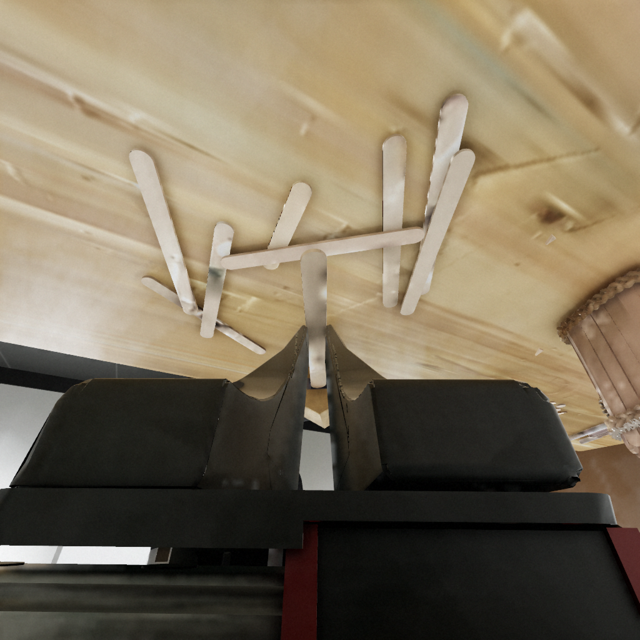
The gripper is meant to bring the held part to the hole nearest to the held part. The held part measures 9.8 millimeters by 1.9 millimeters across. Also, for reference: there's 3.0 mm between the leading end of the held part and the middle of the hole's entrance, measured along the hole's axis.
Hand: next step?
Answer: Swing the held part's tail end 6° left, pivoting on its leading end. Roll it 5° clockwise, as seen from its tail end. Shift the held part 0.0034 m farther from the camera. Then push it straight in.
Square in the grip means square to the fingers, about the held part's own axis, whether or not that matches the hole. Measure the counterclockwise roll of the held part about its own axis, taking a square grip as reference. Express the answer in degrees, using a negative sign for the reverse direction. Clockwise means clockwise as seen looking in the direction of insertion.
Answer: 6
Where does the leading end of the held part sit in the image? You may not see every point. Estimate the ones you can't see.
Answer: (318, 386)
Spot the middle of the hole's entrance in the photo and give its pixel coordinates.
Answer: (319, 383)
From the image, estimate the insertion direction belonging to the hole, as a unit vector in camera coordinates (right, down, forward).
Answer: [0.11, 0.58, 0.81]
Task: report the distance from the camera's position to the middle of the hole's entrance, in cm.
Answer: 20.8 cm
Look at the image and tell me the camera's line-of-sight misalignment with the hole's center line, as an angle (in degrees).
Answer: 25°
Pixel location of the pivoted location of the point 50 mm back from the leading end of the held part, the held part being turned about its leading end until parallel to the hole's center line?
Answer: (307, 348)
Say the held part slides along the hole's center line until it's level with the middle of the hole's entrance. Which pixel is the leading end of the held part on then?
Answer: (319, 388)
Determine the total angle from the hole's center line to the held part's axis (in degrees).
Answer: 6°
